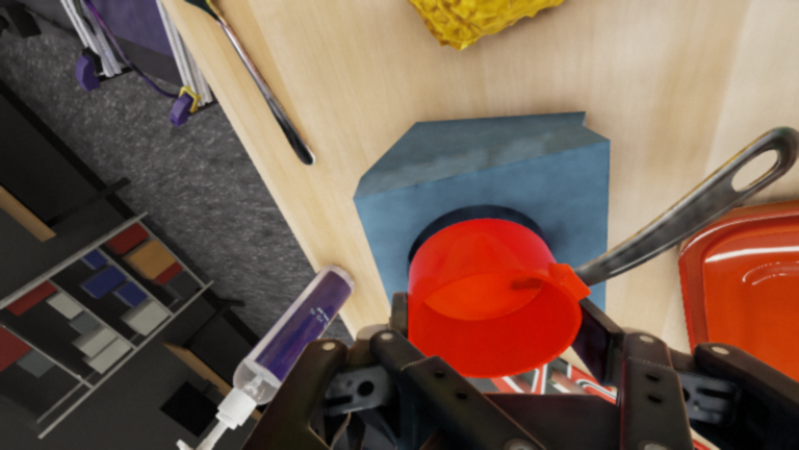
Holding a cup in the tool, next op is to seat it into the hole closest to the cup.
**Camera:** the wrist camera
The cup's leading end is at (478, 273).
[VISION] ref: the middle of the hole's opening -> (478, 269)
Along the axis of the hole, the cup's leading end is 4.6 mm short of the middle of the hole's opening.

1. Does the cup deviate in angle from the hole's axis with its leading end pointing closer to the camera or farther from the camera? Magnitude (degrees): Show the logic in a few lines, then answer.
If it were straight, the cup would be seen about 38° from end-on
It's seen about 45° from end-on
Its rear end leans 45 - 38 = 7° farther from the camera, so its leading end points closer to the camera
=> closer, 7 degrees
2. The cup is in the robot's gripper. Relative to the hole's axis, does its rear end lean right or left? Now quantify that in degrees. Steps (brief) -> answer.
Leading end at (478, 273)
30 mm back along its center line: (488, 321)
If it were straight, that would be at (490, 315)
The difference has a component of 3.3 px left
At about 2.33 px/mm, that's 3.3 / 2.33 = 1.4 mm
Its rear end leans asin(1.4 / 30) = 3° that way, so its leading end points right
=> left, 3 degrees
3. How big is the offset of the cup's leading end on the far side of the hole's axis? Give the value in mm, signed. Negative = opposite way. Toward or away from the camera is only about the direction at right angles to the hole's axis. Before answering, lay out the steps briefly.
Leading end at (478, 273), hole at (478, 269)
Gap along the axis ≈ 4.6 mm
Pushed straight in, it lands at (477, 268)
Its miss has a component of 1.5 px closer to the camera
Scale that way ≈ 1.55 px/mm
Offset = 1.5 / 1.55 = 1.0 mm
=> -1.0
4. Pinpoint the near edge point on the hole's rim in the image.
(460, 207)
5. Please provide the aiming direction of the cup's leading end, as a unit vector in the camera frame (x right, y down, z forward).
[0.04, -0.59, 0.81]
